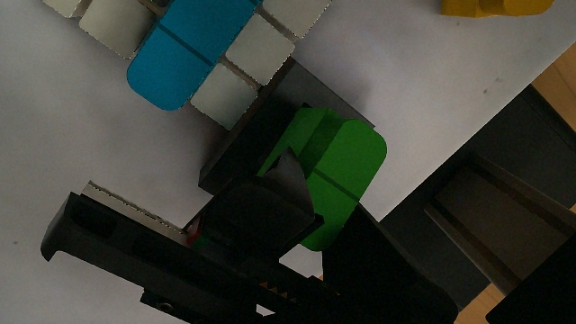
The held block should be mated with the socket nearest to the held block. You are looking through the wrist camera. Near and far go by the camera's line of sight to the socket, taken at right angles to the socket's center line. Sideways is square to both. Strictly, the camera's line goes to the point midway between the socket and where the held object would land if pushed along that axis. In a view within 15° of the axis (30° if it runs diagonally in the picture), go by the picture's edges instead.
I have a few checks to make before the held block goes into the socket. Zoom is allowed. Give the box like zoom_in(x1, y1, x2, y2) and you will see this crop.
zoom_in(140, 40, 400, 300)
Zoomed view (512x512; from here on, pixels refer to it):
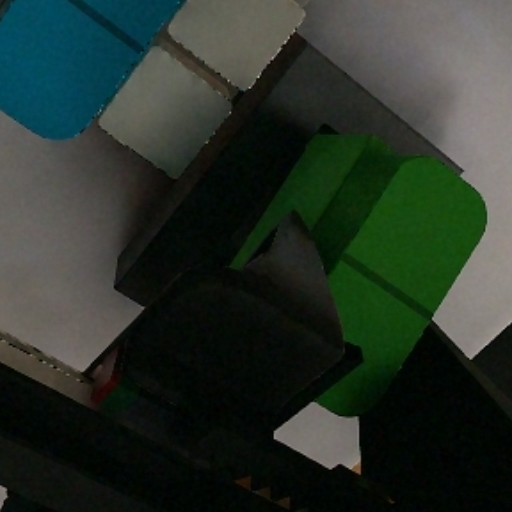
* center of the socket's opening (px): (297, 238)
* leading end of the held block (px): (297, 250)
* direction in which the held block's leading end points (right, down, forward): [-0.34, -0.13, 0.93]
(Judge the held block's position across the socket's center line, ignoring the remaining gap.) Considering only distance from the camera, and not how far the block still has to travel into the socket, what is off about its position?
It is too close to the camera
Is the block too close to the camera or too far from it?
Too close
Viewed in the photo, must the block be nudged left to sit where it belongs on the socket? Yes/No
No
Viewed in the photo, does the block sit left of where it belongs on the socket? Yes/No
Yes
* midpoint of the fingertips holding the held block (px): (334, 249)
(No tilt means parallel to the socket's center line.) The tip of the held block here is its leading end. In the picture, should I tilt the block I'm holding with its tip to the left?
No
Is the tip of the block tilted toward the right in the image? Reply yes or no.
no
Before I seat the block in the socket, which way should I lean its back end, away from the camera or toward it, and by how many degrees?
Away from the camera, by 9.1 degrees.
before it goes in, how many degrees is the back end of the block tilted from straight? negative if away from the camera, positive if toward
+9.1°
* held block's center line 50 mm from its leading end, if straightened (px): (331, 334)
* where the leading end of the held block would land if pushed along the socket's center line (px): (291, 234)
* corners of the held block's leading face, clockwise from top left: (315, 132), (391, 189), (279, 364), (197, 315)
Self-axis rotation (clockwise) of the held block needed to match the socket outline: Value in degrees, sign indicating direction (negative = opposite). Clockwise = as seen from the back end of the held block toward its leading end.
0.6
